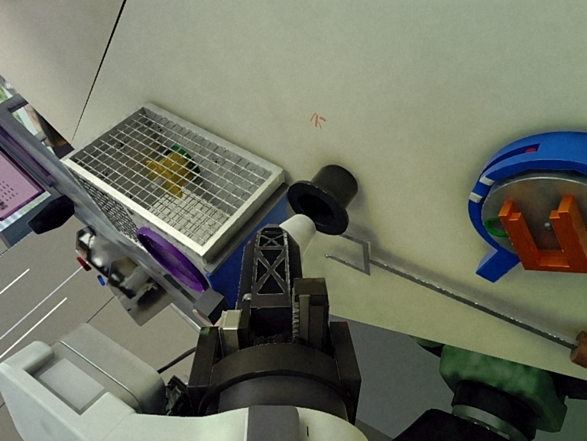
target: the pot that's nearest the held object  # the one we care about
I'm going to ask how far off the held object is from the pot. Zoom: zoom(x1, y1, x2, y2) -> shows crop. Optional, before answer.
zoom(260, 170, 360, 270)
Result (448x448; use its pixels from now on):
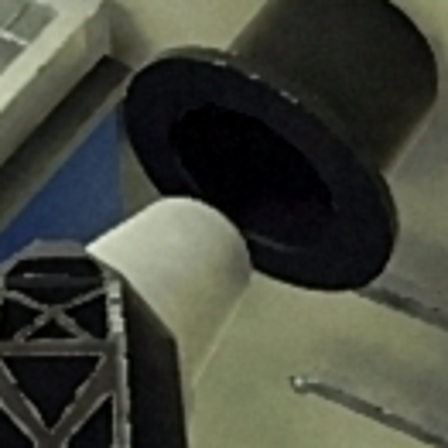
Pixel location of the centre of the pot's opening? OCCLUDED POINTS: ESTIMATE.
(251, 181)
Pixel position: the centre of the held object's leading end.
(193, 255)
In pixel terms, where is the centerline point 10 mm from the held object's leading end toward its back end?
(163, 287)
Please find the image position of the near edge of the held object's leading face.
(226, 216)
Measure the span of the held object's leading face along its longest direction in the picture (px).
132
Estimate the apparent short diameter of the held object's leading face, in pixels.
99
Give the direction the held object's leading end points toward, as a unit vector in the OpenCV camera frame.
[0.47, -0.47, 0.75]
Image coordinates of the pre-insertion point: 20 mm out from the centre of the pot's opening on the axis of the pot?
(180, 269)
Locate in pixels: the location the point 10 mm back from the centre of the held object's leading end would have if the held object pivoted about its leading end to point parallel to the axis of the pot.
(156, 300)
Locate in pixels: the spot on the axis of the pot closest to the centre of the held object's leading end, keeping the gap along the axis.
(197, 248)
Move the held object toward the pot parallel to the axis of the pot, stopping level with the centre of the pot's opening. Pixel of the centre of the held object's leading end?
(247, 188)
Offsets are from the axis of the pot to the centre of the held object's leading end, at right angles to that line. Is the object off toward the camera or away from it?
away
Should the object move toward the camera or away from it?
toward
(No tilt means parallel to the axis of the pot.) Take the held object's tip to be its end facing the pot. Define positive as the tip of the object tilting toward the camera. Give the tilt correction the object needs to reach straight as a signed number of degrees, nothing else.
21.3
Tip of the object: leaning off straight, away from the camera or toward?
Away
